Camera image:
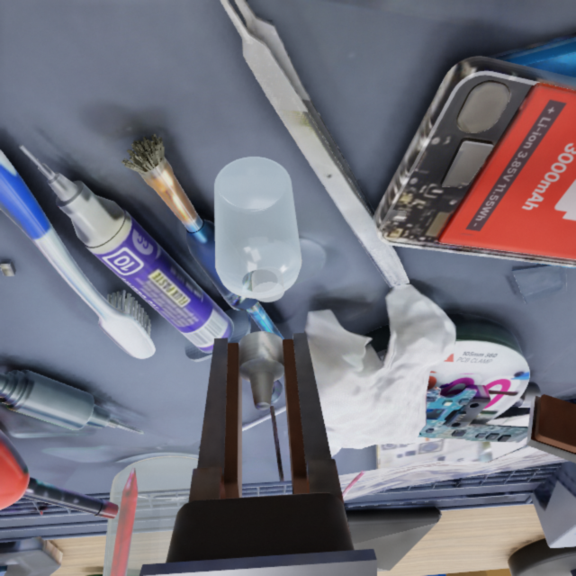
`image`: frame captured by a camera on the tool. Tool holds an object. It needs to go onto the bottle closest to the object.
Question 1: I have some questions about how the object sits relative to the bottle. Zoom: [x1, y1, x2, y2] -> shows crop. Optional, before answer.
[180, 190, 410, 420]
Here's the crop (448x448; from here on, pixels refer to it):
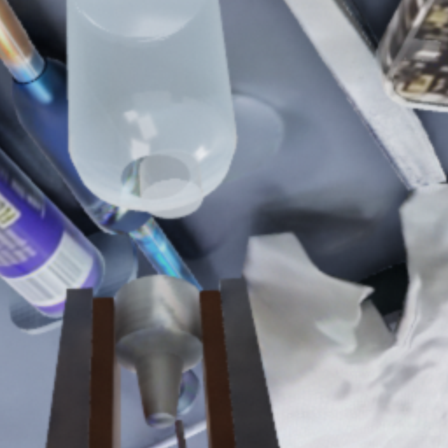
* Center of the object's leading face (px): (158, 301)
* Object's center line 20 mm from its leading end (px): (160, 421)
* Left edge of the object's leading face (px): (114, 303)
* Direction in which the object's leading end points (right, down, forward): [-0.04, -0.76, 0.64]
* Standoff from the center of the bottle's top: 17.7 mm
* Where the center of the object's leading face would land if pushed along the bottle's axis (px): (150, 207)

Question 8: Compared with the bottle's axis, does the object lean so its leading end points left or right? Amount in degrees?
Right, 3°

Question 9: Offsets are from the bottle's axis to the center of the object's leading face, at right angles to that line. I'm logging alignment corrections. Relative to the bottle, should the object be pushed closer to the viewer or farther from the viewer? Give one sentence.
It should be pushed closer to the viewer.

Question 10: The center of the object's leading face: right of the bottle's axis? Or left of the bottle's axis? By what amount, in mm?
Left, 3.5 mm
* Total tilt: 3°
